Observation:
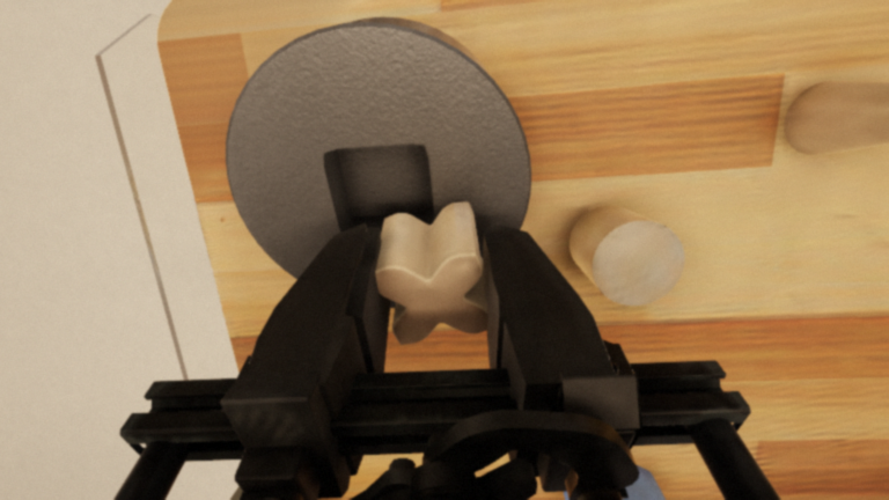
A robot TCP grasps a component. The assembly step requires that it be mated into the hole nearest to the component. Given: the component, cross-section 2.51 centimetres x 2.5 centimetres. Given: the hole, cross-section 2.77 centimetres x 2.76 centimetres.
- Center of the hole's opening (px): [381, 195]
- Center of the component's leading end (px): [435, 243]
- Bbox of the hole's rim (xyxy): [319, 142, 436, 241]
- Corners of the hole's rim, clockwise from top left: [319, 150], [427, 142], [436, 235], [342, 241]
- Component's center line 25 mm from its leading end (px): [435, 301]
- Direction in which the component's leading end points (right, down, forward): [-0.01, -0.56, 0.83]
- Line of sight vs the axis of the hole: 26°

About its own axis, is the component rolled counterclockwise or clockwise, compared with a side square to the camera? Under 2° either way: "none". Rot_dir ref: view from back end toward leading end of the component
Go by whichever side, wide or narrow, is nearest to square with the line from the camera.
Counterclockwise

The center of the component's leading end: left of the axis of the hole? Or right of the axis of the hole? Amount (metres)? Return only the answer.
Right, 0.0166 m

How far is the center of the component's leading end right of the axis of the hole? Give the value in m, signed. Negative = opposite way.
0.0166

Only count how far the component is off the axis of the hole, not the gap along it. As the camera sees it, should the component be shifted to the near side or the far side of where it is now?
the near side

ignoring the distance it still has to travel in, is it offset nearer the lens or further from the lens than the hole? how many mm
further from the lens, 11.9 mm

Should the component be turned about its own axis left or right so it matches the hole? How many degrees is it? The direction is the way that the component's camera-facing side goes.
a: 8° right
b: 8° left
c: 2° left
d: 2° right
a

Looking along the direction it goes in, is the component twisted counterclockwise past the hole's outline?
Yes.
